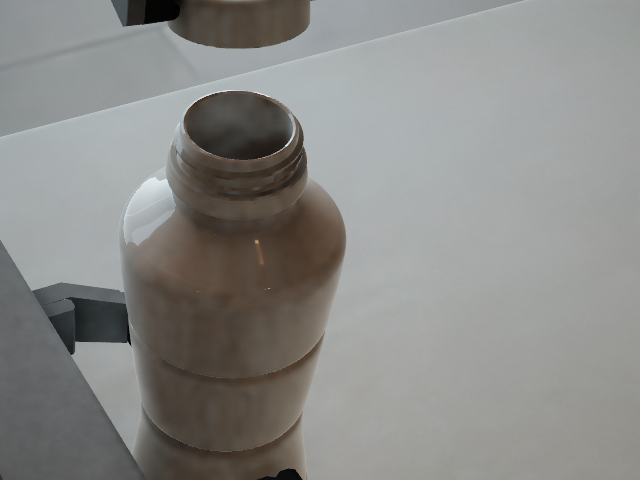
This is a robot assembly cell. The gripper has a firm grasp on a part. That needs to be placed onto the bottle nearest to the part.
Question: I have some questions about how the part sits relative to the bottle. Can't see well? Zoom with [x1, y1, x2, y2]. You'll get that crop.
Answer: [130, 0, 390, 260]
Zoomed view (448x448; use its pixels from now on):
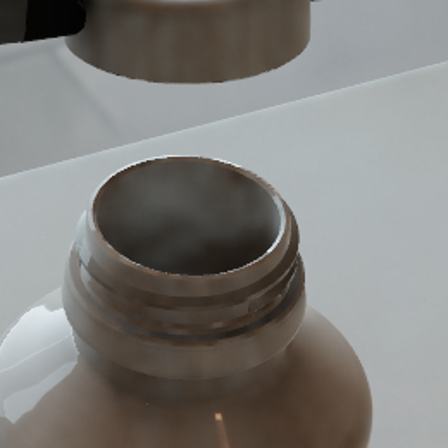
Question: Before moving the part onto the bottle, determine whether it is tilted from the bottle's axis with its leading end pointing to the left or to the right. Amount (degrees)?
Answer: 3° right
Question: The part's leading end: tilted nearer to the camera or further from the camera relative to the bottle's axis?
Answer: Nearer
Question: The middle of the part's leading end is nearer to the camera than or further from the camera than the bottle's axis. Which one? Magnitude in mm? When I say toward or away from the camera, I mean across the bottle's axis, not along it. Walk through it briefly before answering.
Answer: Leading end at (187, 35), bottle at (188, 214)
Gap along the axis ≈ 30.5 mm
Pushed straight on, it lands at (177, 190)
Its miss has a component of 23.5 px further from the camera
Scale that way ≈ 3.79 px/mm
Offset = 23.5 / 3.79 = 6.2 mm
Answer: 6.2 mm further
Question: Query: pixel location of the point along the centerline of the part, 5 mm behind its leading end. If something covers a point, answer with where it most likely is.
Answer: (186, 5)
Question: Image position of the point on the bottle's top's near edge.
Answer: (185, 280)
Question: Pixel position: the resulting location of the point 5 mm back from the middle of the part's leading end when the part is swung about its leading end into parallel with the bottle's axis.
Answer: (188, 8)
